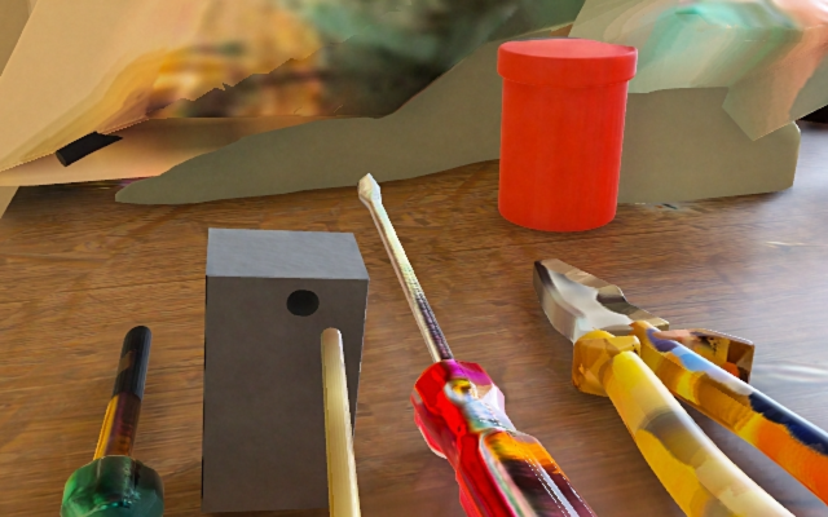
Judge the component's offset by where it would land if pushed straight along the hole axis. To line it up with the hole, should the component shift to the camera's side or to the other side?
the other side

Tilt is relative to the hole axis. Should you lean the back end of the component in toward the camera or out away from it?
away

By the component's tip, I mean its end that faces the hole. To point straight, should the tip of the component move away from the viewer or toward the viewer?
toward

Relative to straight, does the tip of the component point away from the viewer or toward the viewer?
away

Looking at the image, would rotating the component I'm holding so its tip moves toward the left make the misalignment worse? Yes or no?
No

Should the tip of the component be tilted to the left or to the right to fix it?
The tip should be tilted to the left.

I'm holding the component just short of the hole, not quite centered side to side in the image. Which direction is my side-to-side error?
Rightward.
